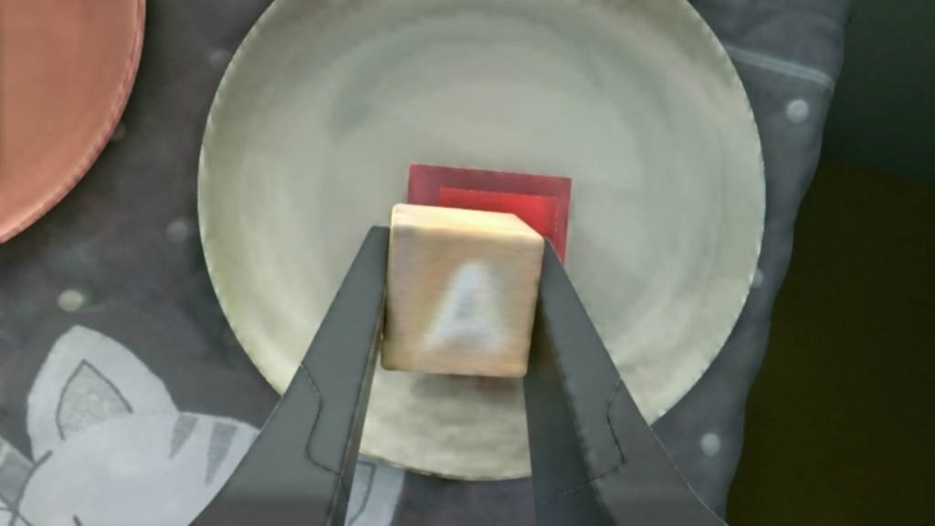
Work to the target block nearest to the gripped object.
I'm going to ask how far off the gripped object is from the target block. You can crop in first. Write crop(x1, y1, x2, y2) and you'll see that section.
crop(260, 120, 610, 470)
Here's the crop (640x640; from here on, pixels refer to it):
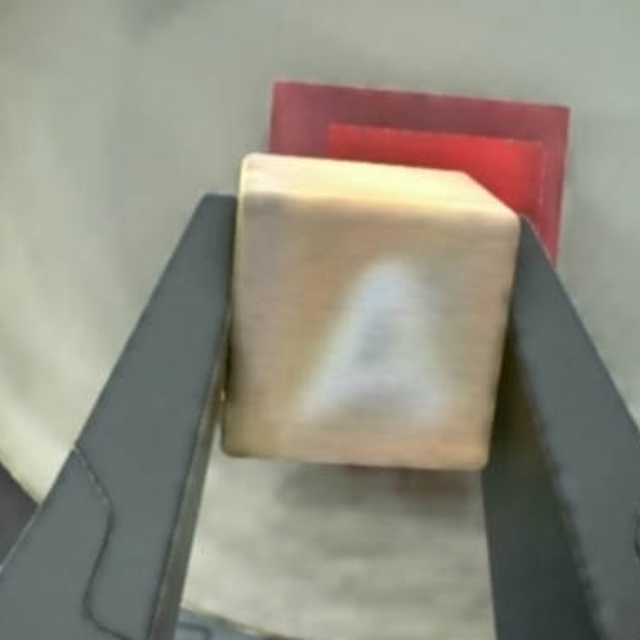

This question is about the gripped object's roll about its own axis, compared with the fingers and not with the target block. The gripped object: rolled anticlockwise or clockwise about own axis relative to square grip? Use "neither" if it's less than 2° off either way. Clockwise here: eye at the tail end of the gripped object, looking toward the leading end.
neither

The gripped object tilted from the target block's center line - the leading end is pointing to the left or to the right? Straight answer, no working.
Left

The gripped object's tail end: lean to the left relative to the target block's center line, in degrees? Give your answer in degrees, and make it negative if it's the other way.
-4

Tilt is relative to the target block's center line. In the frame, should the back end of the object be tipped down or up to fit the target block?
up

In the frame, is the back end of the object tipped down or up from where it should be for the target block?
down

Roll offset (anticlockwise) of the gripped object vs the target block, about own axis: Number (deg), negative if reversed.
0

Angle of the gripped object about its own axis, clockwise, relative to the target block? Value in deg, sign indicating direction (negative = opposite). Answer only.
0

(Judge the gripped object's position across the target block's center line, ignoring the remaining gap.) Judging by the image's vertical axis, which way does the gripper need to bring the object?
Up

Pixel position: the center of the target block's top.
(429, 241)

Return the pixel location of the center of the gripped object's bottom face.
(346, 271)

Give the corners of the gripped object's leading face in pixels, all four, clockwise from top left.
(243, 151), (469, 172), (442, 383), (226, 369)

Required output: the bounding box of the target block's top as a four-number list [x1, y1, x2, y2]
[311, 122, 547, 358]

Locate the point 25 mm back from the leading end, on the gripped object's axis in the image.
(365, 328)

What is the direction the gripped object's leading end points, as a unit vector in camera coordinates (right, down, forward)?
[-0.11, -0.24, 0.97]

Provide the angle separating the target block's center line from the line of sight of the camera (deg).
5°

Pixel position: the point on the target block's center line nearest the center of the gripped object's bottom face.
(433, 241)

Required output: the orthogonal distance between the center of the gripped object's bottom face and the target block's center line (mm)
12.0 mm
